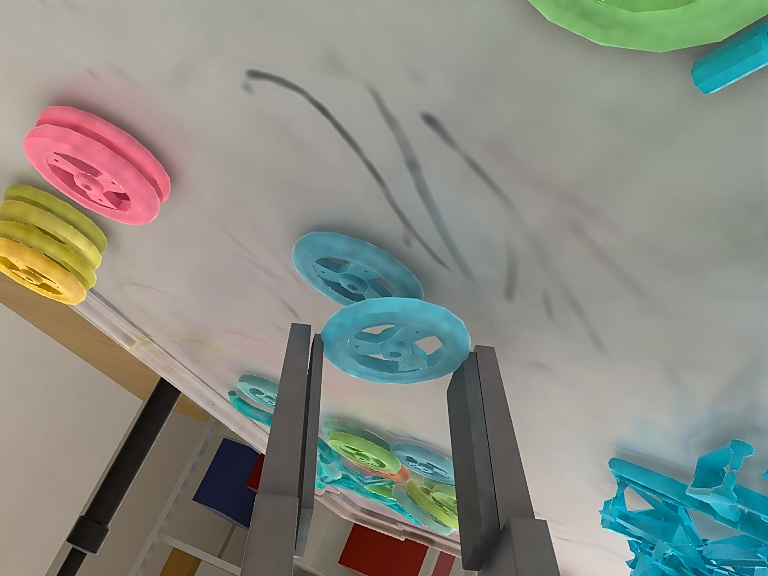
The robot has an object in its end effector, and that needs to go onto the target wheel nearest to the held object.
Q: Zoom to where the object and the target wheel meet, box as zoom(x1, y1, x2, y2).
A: zoom(180, 80, 590, 490)
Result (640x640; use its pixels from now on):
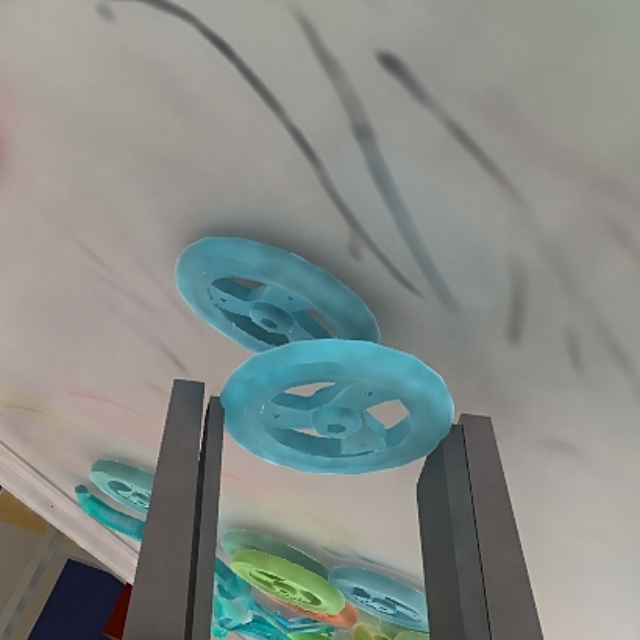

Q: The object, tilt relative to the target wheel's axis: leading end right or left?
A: left

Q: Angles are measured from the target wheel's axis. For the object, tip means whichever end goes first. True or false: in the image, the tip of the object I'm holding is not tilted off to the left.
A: False

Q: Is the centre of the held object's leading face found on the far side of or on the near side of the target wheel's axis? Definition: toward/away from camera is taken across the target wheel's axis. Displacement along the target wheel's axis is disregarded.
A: near side

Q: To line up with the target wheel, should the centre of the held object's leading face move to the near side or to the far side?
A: far side

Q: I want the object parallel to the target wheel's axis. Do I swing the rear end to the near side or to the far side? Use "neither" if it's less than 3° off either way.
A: far side
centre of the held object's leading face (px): [337, 395]
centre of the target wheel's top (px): [268, 323]
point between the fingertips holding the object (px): [324, 441]
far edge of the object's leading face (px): [317, 448]
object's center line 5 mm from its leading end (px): [335, 428]
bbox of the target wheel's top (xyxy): [171, 261, 368, 379]
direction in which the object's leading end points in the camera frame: [0.04, -0.83, 0.56]
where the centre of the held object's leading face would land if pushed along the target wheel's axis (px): [358, 347]
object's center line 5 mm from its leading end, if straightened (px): [322, 428]
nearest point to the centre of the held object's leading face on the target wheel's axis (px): [246, 369]
